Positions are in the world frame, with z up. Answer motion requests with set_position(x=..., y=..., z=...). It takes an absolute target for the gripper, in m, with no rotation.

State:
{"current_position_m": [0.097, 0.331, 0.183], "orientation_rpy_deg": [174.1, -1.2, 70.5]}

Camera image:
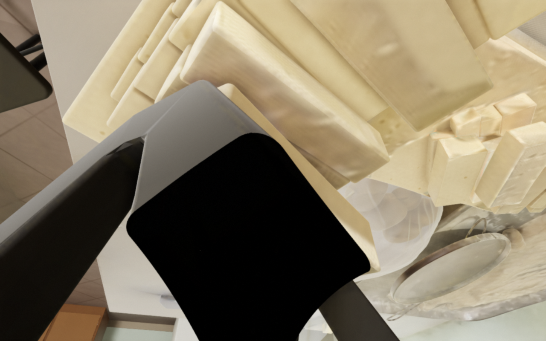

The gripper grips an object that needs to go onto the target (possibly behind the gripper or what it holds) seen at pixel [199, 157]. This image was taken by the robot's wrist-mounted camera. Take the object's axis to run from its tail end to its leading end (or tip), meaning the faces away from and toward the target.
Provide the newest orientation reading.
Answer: [174.1, -1.2, 70.5]

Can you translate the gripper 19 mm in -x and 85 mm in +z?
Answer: set_position(x=0.078, y=0.331, z=0.268)

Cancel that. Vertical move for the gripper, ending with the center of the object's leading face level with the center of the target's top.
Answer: set_position(x=0.097, y=0.331, z=0.164)
